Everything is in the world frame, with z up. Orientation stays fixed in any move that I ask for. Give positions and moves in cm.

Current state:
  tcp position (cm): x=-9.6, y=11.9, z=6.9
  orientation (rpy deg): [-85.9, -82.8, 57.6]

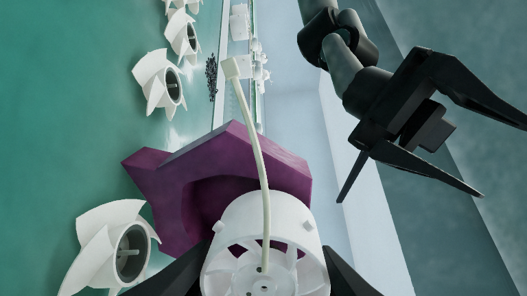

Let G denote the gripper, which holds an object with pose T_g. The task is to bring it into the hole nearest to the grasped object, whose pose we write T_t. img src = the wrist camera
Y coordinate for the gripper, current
11.9 cm
